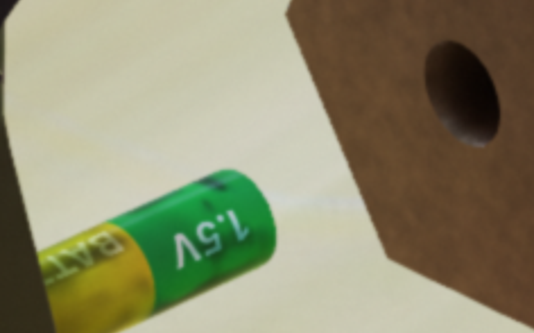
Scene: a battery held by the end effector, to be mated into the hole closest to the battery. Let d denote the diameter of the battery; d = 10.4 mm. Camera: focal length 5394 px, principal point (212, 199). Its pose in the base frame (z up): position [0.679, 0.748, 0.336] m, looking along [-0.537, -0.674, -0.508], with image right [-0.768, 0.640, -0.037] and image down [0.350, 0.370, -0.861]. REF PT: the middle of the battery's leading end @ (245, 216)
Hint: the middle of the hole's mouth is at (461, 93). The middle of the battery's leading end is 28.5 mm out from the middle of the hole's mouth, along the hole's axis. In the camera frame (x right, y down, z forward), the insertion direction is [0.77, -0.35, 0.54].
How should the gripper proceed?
Shift the battery 2.1 mm up in the image and 1.9 mm towards the camera. Then slide it straight in.
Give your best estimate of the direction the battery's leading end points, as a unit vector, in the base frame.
[-1.00, -0.02, -0.02]
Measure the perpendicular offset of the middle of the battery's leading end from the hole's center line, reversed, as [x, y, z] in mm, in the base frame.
[0.0, 0.3, 2.8]
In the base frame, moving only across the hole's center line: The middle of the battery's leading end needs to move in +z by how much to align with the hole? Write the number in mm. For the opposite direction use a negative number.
2.8
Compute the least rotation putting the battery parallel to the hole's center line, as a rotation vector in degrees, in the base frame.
[0, 1, -1]
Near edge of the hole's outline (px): (492, 79)
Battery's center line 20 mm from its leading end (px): (89, 287)
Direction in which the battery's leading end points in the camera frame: [0.75, -0.34, 0.56]
